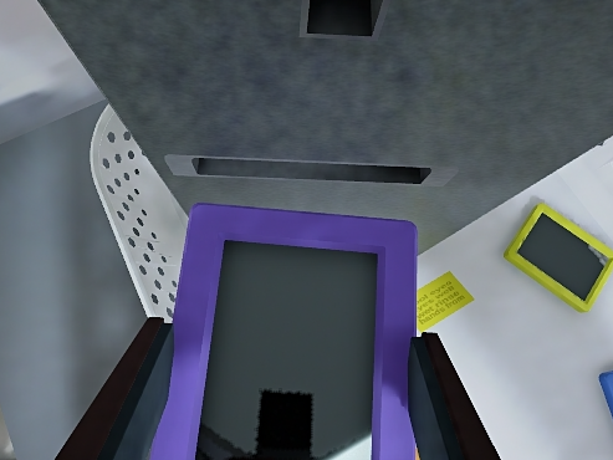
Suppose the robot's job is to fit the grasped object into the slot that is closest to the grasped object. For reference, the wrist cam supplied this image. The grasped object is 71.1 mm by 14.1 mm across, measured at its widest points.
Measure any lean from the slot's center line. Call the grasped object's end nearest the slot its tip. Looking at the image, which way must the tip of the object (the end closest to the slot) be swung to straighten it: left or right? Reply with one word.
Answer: left

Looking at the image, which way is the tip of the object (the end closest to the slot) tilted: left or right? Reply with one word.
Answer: right

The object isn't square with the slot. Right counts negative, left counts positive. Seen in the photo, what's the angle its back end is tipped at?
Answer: 3°

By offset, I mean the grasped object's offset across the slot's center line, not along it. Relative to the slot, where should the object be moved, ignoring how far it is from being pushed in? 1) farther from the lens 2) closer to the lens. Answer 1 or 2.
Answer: 2

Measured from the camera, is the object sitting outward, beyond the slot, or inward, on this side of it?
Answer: Outward

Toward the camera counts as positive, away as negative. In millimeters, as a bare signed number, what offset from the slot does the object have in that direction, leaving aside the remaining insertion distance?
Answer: -8.5

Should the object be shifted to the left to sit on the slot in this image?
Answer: No

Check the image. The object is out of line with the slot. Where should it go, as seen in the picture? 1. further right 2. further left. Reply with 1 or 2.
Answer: 1
